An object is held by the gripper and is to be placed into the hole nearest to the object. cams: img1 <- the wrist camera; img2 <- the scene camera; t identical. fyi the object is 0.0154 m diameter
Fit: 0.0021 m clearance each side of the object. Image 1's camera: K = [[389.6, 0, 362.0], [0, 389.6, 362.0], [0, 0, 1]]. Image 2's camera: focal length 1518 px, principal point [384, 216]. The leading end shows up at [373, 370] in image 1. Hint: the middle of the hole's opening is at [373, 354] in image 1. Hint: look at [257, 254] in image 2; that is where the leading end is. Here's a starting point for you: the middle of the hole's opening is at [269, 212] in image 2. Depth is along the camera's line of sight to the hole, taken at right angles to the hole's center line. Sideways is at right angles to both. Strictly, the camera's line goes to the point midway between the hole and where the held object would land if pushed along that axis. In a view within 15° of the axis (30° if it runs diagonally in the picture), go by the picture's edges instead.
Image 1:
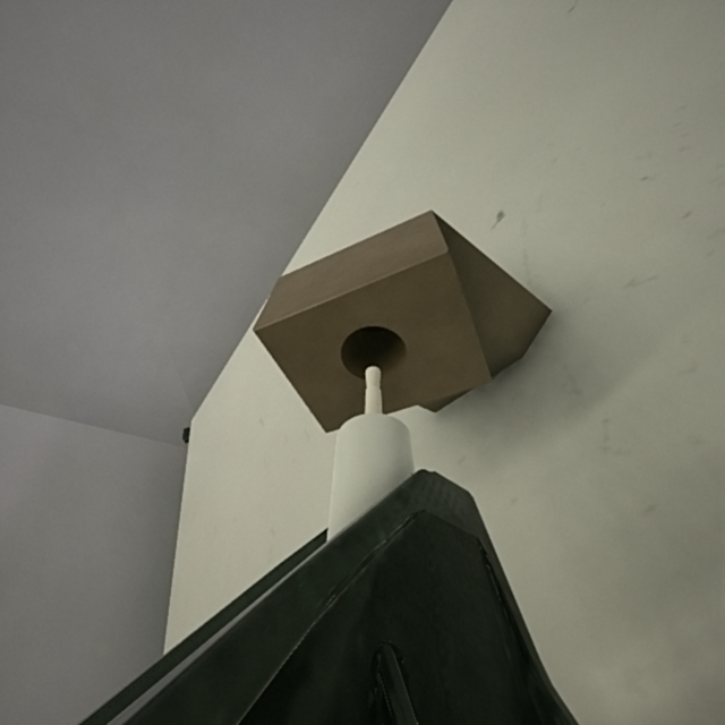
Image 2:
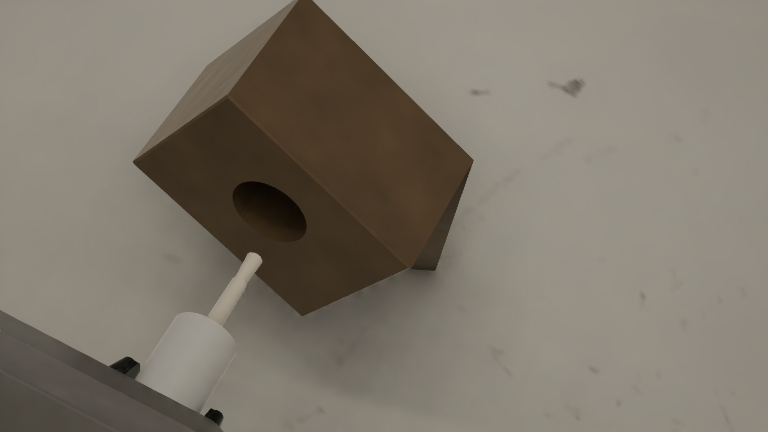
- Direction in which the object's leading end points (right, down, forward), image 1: [0.01, -0.57, 0.82]
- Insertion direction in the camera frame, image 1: [0.03, -0.58, 0.81]
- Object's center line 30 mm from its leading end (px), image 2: [194, 353]

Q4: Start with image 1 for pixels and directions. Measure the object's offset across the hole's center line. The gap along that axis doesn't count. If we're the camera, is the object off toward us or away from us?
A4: toward us
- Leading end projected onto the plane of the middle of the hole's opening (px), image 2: [285, 211]
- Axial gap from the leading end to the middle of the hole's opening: 14 mm
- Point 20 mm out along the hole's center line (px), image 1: [373, 399]
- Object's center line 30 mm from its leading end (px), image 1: [374, 460]
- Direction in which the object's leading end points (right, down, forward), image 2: [0.40, -0.70, 0.59]

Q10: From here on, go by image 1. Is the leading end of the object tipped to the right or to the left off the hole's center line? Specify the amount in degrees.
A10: Left, 1 degree
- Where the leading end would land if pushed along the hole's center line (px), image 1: [373, 340]
